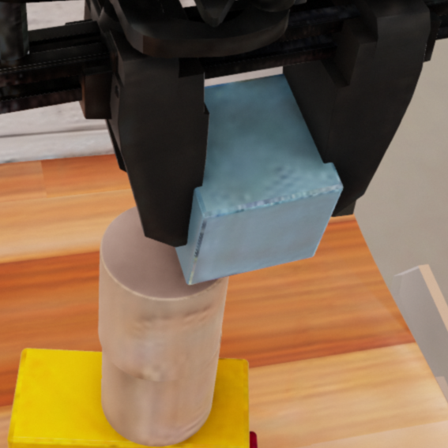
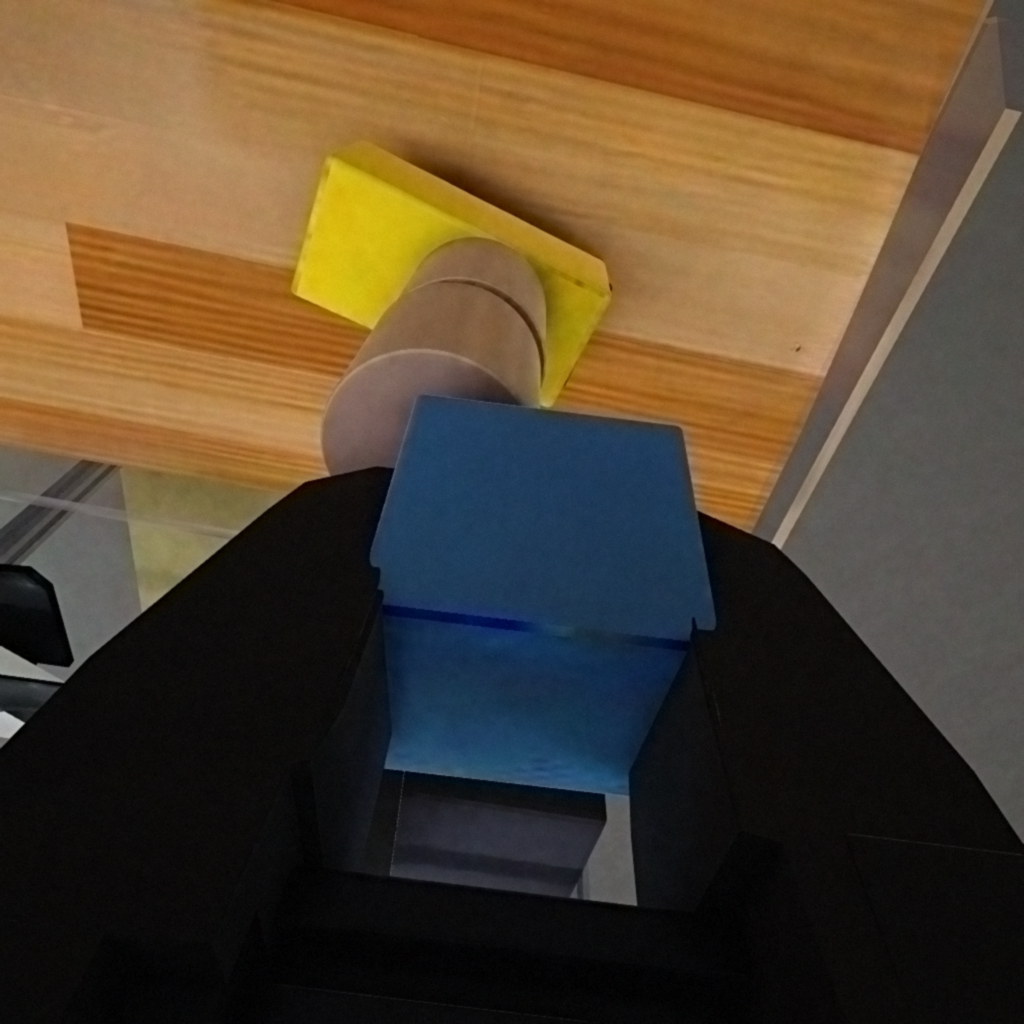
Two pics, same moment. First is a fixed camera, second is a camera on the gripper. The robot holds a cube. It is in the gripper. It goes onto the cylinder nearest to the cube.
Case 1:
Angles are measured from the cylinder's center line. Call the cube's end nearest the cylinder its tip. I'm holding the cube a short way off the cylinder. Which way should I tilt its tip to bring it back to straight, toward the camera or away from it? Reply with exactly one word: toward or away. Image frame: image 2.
away

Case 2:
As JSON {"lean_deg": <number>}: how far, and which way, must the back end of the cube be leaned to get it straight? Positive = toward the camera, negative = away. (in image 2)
{"lean_deg": 11}

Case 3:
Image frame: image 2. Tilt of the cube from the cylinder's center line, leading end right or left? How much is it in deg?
0 degrees

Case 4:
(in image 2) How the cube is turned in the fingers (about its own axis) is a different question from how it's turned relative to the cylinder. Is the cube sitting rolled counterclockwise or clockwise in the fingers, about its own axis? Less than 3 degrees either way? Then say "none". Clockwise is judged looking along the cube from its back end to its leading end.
none

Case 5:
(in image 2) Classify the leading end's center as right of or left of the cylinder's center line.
right
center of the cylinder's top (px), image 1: [166, 247]
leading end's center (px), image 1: [230, 213]
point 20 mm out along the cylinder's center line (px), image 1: [171, 184]
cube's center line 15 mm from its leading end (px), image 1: [240, 176]
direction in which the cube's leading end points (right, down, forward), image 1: [-0.15, 0.59, 0.80]
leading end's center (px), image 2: [533, 505]
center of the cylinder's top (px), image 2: [429, 455]
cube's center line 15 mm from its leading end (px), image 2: [525, 602]
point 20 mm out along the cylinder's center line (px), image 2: [402, 546]
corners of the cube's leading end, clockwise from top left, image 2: [416, 388], [684, 422], [623, 594], [417, 568]
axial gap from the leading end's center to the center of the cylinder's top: 8.0 mm
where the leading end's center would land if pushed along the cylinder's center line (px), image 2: [534, 472]
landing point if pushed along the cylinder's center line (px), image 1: [227, 238]

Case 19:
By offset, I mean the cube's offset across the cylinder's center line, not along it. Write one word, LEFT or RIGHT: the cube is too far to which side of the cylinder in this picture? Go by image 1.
RIGHT
